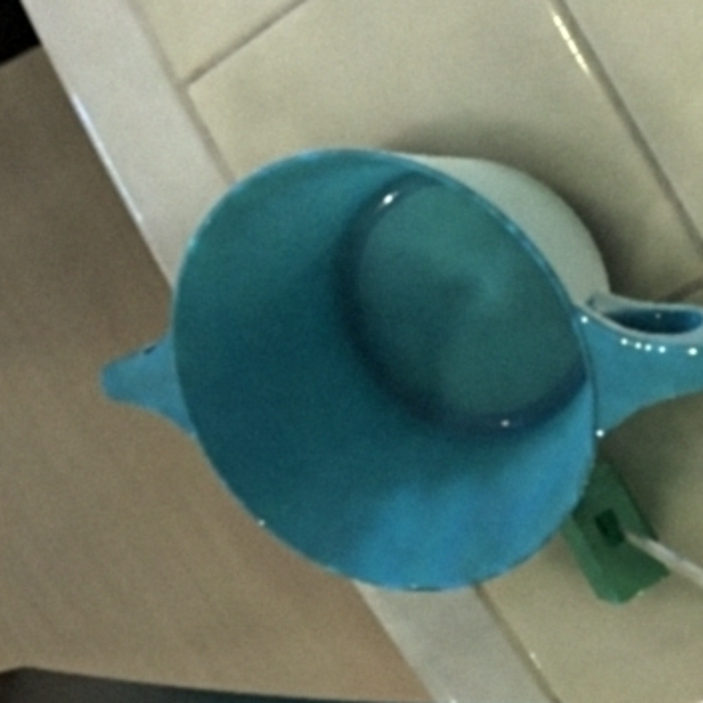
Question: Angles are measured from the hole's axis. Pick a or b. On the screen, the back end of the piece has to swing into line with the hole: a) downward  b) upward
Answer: b
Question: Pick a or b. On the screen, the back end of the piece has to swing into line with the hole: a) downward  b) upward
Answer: b
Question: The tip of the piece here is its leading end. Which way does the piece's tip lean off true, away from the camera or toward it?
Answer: Away
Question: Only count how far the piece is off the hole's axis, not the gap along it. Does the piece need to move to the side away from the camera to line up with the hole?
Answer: No
